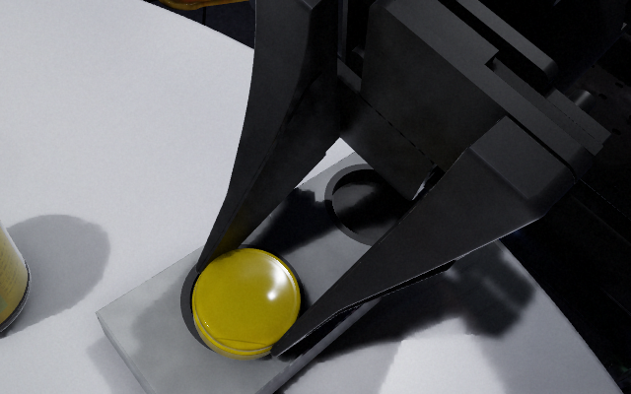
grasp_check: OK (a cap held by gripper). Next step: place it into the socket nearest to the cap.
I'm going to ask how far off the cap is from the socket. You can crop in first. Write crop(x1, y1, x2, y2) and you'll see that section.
crop(130, 154, 370, 394)
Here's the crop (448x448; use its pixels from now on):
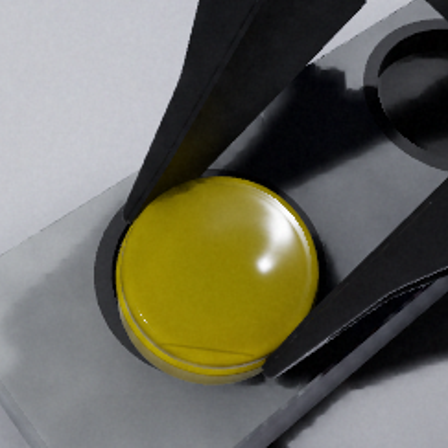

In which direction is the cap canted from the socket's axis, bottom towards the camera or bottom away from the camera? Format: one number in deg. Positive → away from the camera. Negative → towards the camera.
6.9

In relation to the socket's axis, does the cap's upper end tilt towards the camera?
yes

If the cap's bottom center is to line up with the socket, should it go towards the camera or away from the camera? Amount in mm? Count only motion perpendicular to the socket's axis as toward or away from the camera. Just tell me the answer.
away, 7 mm

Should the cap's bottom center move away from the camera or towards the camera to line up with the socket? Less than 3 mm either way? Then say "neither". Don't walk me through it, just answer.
away

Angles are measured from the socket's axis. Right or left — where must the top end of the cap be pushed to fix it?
It must be pushed to the left.

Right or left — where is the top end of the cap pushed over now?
It is pushed over to the right.

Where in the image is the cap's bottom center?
(214, 288)

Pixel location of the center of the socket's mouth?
(212, 267)

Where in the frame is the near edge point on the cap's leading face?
(203, 384)

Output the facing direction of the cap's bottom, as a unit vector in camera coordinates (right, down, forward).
[-0.22, 0.49, 0.85]

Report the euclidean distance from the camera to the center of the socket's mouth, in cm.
21.3 cm

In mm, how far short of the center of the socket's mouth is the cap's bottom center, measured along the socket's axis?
4 mm

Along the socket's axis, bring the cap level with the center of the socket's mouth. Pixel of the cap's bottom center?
(213, 296)

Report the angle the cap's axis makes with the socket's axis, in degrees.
8.0°
